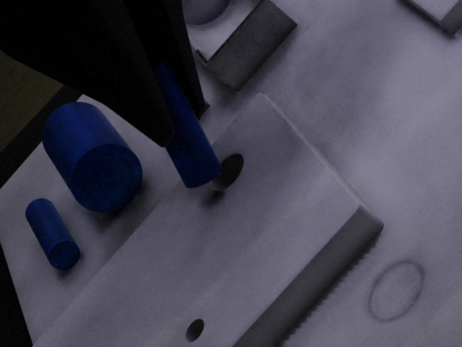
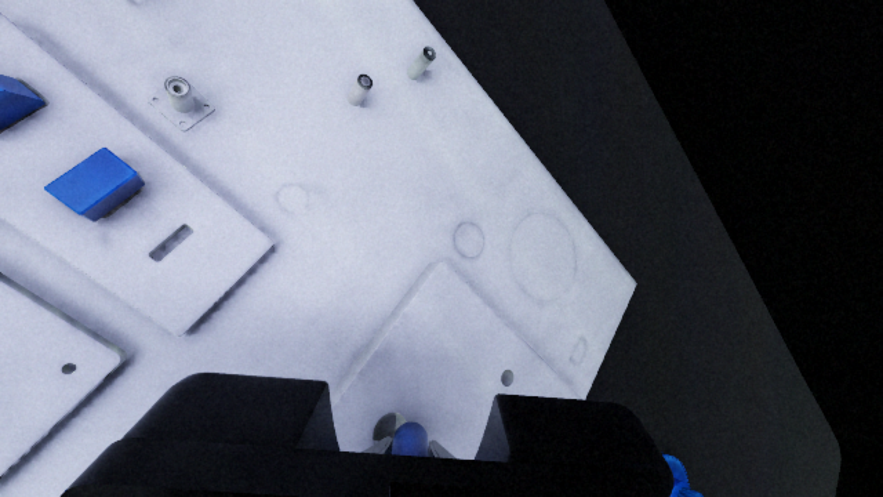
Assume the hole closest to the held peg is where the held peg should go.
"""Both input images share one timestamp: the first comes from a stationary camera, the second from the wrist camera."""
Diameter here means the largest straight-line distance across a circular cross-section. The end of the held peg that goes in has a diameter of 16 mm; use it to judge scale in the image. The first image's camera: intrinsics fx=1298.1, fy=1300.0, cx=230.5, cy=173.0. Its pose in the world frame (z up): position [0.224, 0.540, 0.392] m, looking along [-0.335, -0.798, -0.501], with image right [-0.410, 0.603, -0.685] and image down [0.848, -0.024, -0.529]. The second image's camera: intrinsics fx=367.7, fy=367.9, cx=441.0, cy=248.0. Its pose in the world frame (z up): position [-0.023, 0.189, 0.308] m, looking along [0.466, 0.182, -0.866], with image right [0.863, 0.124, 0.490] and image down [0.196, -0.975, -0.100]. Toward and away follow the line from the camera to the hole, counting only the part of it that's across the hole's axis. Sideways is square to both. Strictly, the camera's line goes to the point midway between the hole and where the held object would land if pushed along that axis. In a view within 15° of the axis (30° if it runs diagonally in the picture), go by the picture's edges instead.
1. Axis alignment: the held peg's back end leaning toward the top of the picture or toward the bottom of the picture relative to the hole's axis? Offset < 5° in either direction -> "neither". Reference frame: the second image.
Down

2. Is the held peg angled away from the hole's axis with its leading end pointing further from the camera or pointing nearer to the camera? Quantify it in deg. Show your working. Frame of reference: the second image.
Leading end at (410, 440)
10 mm back along its center line: (410, 448)
If it were straight, that would be at (420, 448)
The difference has a component of 7.2 px nearer to the camera
At about 1.99 px/mm, that's 7.2 / 1.99 = 3.6 mm
Its back end leans asin(3.6 / 10) = 21° that way, so its leading end points further from the camera
Answer: Further, 21°

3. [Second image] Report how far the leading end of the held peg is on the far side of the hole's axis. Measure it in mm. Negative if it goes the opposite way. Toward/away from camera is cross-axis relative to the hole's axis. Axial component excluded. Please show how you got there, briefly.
The second image: leading end at (410, 440), hole at (390, 432)
The first image: leading end at (204, 178), hole at (227, 171)
Let g be the gap along the axis, d the offset away from the second image's camera, and s the offset downward in the second image
s ≈ -3.1 mm
In the second image it looks 9.5 mm out along the axis: 0.49 g + 0.87 d + 0.01 s = 9.5
In the first image it looks 5.5 mm out along the axis: 0.87 g + 0.11 d + 0.49 s = 5.5
Solving: g = 7.2 mm, d = 6.9 mm
Answer: 6.9
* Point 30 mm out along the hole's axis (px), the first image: (173, 130)
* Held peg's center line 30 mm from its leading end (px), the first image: (169, 111)
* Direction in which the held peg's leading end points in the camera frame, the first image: [0.44, 0.85, 0.28]
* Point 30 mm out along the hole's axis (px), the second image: (418, 457)
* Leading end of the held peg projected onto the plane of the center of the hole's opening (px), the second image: (404, 434)
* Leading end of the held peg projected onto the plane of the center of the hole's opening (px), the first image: (217, 188)
